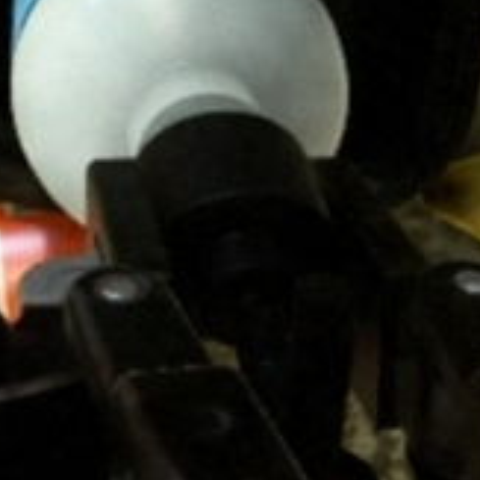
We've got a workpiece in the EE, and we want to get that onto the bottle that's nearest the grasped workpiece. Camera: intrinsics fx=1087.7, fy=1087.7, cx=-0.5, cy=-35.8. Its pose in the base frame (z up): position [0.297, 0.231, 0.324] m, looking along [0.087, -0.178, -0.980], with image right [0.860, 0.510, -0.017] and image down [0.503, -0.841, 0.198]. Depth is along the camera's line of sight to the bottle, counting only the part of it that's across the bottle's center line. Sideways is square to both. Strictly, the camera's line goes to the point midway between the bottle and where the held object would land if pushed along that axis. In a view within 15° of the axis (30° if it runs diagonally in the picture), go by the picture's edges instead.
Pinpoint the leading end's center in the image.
[217, 182]
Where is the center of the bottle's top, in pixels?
[207, 161]
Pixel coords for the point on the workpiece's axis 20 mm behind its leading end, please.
[244, 279]
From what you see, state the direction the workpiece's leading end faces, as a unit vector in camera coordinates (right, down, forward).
[-0.01, -0.48, 0.88]
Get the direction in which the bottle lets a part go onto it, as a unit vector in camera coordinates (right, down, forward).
[0.02, -0.20, 0.98]
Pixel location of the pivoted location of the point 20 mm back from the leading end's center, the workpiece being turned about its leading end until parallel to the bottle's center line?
[244, 241]
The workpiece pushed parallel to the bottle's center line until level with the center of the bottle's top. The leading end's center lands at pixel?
[198, 141]
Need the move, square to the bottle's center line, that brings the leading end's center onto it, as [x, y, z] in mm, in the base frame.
[3.2, -2.2, 0.0]
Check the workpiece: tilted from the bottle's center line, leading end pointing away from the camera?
no
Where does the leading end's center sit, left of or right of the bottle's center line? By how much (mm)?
0.0 mm
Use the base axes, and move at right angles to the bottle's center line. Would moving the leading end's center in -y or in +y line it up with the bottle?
-y
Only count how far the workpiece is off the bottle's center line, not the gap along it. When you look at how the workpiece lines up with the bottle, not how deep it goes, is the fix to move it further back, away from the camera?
Yes
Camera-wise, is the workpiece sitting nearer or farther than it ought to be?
nearer
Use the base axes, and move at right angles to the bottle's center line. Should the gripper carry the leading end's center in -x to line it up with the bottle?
no
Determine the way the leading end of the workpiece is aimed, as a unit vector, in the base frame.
[-0.17, 0.24, -0.96]
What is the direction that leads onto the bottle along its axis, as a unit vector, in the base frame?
[0.00, 0.00, -1.00]
